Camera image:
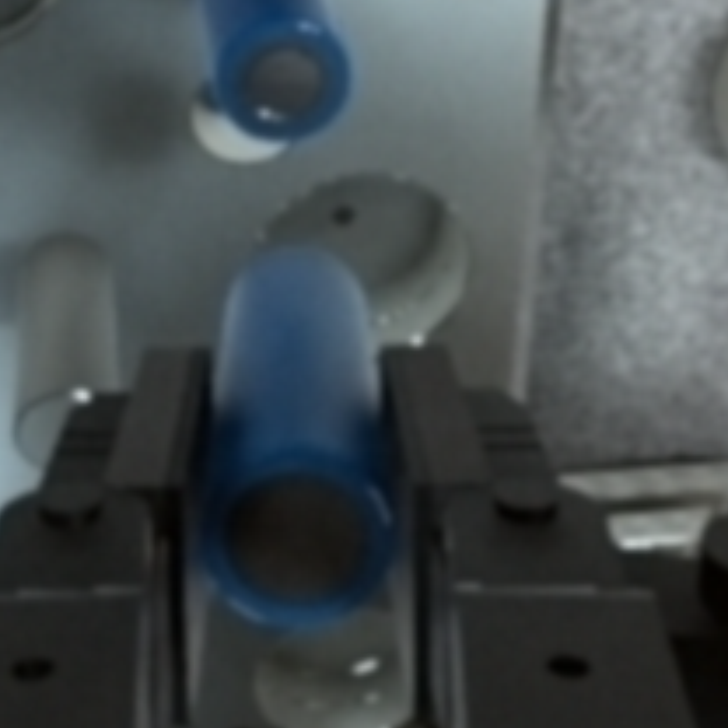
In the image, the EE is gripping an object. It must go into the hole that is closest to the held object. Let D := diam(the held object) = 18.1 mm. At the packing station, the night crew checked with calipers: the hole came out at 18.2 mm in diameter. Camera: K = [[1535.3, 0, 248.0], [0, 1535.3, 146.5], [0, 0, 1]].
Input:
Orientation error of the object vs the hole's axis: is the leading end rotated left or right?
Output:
right

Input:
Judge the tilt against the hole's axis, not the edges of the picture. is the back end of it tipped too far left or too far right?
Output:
left

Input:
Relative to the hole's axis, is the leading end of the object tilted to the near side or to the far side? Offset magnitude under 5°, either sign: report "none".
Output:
far side

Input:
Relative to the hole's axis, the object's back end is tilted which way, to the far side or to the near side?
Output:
near side

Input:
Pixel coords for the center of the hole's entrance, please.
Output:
(248, 113)

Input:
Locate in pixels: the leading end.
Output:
(296, 311)

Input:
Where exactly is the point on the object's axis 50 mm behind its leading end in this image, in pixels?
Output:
(296, 476)

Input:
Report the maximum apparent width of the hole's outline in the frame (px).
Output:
112 px

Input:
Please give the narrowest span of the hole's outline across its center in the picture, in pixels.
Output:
98 px

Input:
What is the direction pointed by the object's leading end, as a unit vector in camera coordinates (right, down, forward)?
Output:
[0.03, -0.22, 0.97]

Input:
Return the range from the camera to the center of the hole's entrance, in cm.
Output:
25.3 cm

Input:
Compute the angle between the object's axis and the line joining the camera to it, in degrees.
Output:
19°

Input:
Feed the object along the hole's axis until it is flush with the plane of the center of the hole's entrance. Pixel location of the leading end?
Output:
(247, 109)

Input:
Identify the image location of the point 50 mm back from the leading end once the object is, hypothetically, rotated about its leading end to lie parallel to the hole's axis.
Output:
(362, 589)

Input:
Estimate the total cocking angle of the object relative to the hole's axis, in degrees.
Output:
18°
